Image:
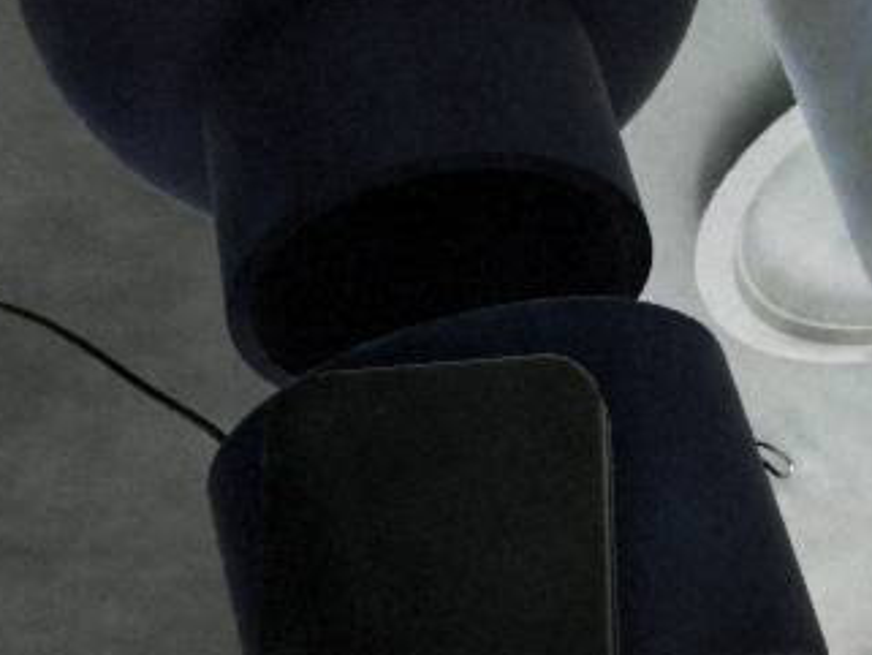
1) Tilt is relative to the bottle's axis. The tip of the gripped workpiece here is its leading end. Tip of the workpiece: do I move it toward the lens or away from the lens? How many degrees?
Away from the lens, 8°

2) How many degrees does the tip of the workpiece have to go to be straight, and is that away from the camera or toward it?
8°, away from the camera

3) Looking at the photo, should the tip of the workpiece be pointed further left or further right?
It should be pointed further right.

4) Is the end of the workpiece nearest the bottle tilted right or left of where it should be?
left
